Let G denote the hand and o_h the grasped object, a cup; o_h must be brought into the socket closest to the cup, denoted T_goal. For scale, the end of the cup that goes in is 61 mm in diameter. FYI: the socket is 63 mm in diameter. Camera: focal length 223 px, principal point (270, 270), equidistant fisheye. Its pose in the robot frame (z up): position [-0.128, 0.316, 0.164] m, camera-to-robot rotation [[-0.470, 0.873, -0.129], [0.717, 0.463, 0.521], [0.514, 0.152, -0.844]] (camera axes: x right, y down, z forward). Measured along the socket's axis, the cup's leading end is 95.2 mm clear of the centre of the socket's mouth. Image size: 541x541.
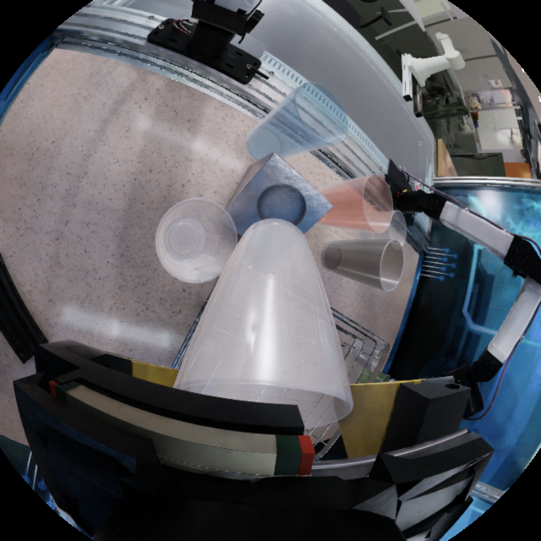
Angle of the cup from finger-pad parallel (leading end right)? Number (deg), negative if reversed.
-1
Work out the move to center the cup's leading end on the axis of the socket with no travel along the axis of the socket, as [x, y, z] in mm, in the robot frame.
[-6.5, 1.6, 5.7]
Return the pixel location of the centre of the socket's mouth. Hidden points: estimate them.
(281, 208)
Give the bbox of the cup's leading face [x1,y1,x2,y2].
[241, 217, 306, 273]
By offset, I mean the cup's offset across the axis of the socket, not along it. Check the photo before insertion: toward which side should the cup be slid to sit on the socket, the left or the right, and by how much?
The right, 7 mm
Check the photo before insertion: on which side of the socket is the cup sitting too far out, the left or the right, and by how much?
The left, 7 mm
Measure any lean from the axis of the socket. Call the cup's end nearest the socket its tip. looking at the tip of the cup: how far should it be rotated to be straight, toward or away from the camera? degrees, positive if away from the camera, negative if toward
+4°
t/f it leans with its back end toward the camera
false
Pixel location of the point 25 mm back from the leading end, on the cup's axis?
(272, 264)
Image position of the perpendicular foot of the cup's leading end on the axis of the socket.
(281, 242)
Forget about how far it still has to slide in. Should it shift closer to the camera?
Yes
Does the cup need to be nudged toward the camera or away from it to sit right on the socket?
Toward it
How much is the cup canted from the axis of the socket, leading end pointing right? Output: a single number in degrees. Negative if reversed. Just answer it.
+1
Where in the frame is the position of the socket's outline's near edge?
(281, 183)
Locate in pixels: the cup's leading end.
(273, 247)
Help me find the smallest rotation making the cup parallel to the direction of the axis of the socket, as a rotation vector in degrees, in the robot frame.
[1, -3, -2]
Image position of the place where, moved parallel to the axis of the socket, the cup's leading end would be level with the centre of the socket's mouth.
(275, 211)
